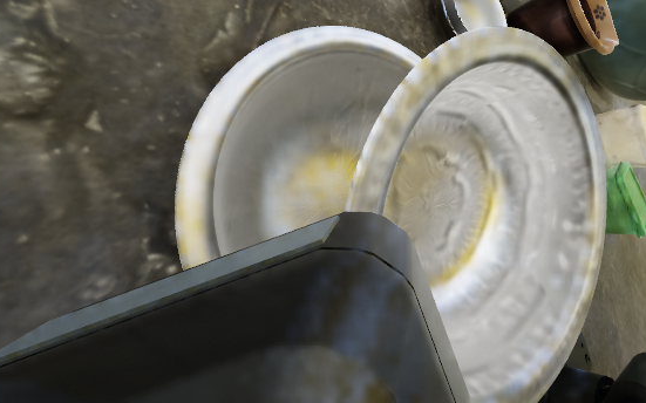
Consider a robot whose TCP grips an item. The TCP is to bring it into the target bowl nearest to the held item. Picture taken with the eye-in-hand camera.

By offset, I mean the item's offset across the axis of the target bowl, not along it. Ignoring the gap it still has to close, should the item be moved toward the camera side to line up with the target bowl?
Yes

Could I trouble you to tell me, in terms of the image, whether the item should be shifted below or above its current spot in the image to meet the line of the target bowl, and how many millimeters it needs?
Above, 13.6 mm

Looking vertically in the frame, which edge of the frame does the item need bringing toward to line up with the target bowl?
The top edge

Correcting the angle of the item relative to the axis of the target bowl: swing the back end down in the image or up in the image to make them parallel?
up

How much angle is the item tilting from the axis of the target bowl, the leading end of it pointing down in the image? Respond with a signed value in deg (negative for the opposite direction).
-13

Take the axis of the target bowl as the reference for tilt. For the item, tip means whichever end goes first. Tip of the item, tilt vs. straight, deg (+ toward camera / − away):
-5°

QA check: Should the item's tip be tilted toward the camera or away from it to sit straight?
The tip should be tilted 5° toward the camera.
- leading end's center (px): (430, 201)
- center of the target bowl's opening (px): (387, 186)
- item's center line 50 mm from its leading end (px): (497, 217)
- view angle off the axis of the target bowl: 37 degrees
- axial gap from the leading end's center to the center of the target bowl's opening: 32.9 mm
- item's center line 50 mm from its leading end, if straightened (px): (500, 192)
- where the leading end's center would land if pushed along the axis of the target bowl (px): (396, 206)
